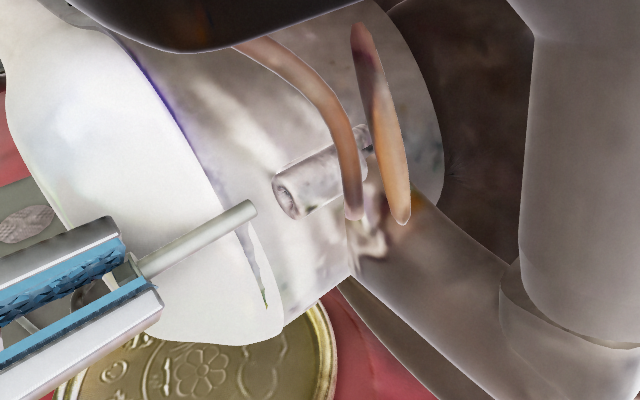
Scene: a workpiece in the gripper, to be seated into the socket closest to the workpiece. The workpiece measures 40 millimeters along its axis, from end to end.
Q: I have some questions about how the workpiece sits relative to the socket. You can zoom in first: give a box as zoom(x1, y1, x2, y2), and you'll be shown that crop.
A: zoom(160, 140, 340, 320)
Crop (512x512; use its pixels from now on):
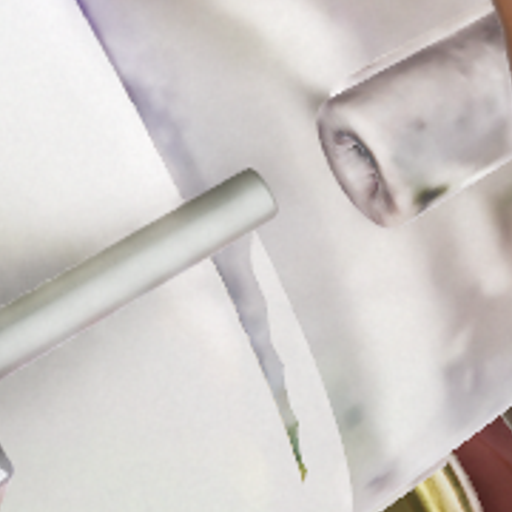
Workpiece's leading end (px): x=265, y=190
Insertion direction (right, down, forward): [0.78, -0.45, 0.44]
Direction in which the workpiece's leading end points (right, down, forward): [0.80, -0.49, 0.35]
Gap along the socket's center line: 7.1 mm
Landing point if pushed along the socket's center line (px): x=322, y=159
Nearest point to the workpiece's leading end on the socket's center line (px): x=297, y=200
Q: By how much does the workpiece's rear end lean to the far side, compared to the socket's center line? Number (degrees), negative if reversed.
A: 6
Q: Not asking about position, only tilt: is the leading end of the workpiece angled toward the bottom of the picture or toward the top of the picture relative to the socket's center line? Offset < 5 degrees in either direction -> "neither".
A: neither
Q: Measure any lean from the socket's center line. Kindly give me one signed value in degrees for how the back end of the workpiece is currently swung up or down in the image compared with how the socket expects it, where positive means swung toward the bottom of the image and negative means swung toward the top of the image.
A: +2°
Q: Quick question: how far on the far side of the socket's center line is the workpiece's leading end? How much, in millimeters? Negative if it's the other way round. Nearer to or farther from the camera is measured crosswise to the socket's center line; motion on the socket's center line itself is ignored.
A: 7.5
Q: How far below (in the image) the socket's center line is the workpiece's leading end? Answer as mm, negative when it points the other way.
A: -2.4
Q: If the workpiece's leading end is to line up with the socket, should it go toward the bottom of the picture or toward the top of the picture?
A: Down
